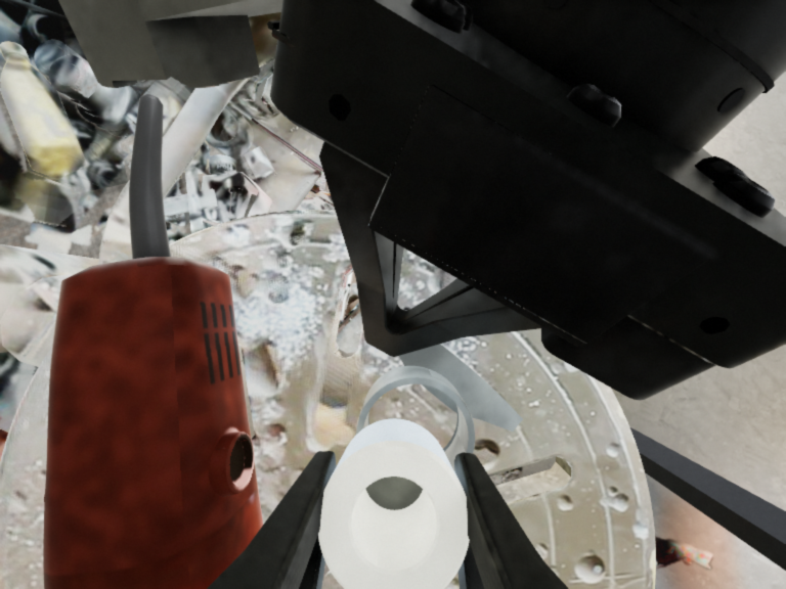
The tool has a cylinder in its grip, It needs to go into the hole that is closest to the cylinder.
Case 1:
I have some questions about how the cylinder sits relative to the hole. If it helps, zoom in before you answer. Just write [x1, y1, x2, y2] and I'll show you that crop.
[210, 259, 540, 589]
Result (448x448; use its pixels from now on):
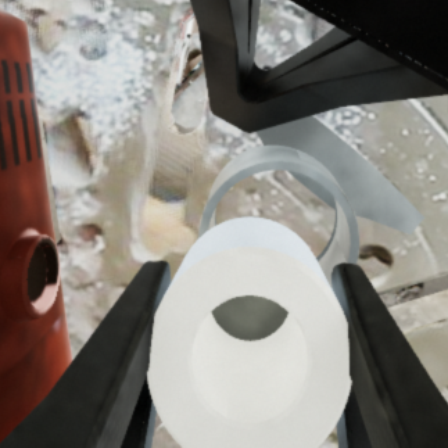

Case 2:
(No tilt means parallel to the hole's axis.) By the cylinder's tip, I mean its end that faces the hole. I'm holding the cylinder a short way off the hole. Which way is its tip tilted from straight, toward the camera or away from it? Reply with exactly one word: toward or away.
away

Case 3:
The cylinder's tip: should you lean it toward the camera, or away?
toward

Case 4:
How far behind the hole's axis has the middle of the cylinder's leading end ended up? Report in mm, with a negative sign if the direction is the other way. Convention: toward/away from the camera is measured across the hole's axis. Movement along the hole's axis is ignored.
+9.6

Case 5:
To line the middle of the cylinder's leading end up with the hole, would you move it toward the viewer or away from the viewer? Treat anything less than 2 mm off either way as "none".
toward

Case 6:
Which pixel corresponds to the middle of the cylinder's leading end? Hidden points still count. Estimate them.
(250, 293)

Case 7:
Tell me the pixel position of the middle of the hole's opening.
(278, 241)

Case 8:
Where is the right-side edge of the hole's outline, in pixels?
(350, 240)

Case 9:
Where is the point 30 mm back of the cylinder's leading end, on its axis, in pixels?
(249, 353)

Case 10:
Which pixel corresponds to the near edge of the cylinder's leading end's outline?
(247, 216)

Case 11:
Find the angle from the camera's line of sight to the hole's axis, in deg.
21 degrees

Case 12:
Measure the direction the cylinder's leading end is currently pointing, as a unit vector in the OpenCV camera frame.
[0.01, 0.18, 0.98]

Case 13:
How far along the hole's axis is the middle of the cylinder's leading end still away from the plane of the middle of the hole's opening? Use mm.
5.6 mm

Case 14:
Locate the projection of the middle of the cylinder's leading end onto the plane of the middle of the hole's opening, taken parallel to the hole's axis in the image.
(250, 282)

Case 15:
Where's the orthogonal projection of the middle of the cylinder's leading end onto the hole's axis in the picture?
(279, 251)
